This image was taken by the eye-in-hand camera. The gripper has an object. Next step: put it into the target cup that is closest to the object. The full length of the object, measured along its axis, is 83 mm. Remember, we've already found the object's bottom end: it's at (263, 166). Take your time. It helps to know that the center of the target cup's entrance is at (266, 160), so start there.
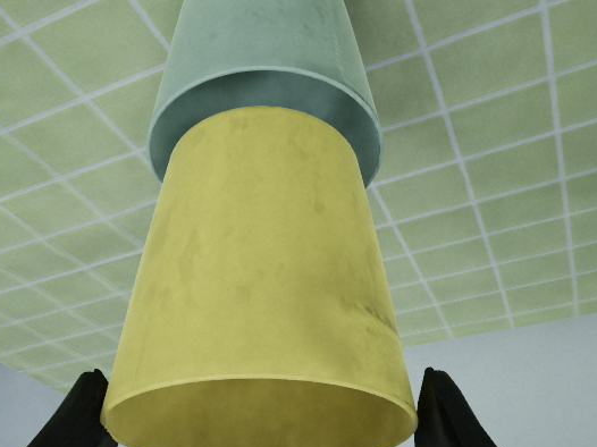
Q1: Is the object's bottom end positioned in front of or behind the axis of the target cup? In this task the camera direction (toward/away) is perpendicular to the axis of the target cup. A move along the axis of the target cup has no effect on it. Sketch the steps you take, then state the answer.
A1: Leading end at (263, 166), target cup at (266, 160)
Gap along the axis ≈ 7.2 mm
Pushed straight in, it lands at (263, 148)
Its miss has a component of 11.3 px toward the viewer
Scale that way ≈ 2.11 px/mm
Offset = 11.3 / 2.11 = 5.4 mm
Answer: In front

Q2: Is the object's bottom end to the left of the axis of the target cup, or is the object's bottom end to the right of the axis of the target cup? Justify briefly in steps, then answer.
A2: Leading end at (263, 166), target cup at (266, 160)
Gap along the axis ≈ 7.2 mm
Pushed straight in, it lands at (263, 148)
Its miss has a component of 2.4 px to the left
Scale that way ≈ 3.16 px/mm
Offset = 2.4 / 3.16 = 0.8 mm
Answer: Left

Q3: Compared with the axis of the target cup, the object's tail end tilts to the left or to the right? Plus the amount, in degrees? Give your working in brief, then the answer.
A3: Leading end at (263, 166)
50 mm back along its center line: (262, 312)
If it were straight, that would be at (265, 311)
The difference has a component of 2.9 px to the left
At about 3.74 px/mm, that's 2.9 / 3.74 = 0.8 mm
Its tail end leans asin(0.8 / 50) = 1° that way, so its leading end points to the right
Answer: Left, 1°
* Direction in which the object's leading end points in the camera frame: [-0.01, -0.87, 0.50]
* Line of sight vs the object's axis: 50°
